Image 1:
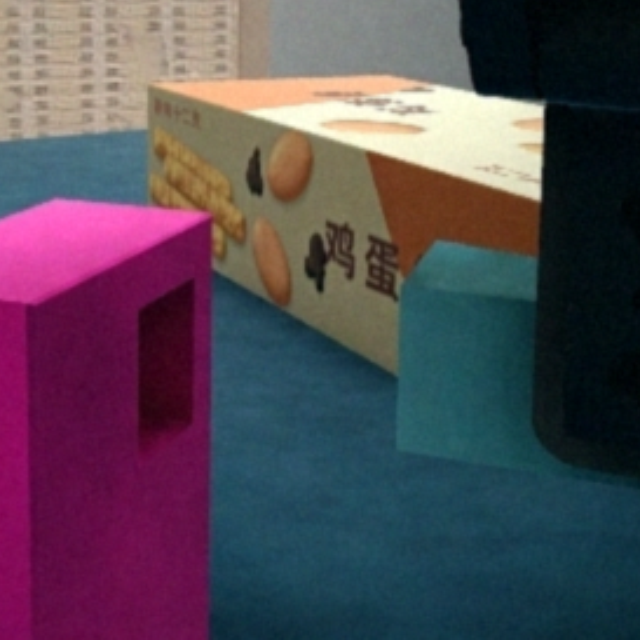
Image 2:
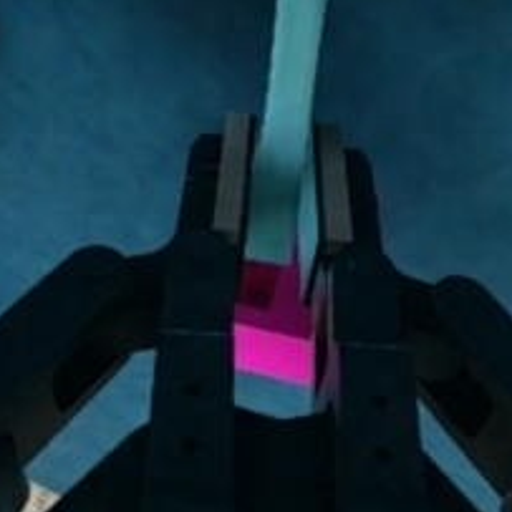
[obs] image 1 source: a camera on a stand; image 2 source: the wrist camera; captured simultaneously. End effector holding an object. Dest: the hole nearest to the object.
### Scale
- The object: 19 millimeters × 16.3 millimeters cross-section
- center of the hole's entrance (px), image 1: [167, 369]
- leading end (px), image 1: [417, 341]
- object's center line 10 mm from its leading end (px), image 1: [507, 354]
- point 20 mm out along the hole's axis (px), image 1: [320, 391]
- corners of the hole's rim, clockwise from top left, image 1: [138, 309], [193, 277], [193, 423], [138, 468]
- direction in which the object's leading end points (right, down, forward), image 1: [-0.91, -0.09, 0.40]
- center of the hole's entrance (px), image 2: [247, 277]
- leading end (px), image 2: [262, 231]
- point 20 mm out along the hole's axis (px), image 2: [252, 234]
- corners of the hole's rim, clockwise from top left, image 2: [228, 246], [283, 259], [268, 311], [210, 297]
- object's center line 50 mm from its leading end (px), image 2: [283, 73]
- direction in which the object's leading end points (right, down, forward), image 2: [-0.14, 0.76, 0.63]
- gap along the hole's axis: 32 mm
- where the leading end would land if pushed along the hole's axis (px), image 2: [253, 304]
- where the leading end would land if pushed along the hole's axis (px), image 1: [154, 309]

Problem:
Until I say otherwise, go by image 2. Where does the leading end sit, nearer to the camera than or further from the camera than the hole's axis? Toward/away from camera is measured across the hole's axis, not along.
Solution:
nearer

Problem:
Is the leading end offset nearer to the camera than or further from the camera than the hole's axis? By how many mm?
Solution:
nearer, 9 mm

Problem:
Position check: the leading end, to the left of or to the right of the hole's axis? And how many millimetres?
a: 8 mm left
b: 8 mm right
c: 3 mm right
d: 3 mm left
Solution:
c

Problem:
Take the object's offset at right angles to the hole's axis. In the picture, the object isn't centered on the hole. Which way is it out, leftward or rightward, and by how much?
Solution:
Rightward, 3 mm

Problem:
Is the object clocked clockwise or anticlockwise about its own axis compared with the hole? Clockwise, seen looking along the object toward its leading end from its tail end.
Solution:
anticlockwise

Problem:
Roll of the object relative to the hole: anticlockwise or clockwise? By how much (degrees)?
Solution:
anticlockwise, 5 degrees

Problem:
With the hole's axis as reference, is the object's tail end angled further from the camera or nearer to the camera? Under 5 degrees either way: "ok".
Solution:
ok

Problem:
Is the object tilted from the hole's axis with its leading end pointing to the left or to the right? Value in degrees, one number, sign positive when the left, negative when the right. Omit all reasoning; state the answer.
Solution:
0

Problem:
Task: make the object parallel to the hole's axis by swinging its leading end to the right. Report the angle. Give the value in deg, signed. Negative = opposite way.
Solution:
0
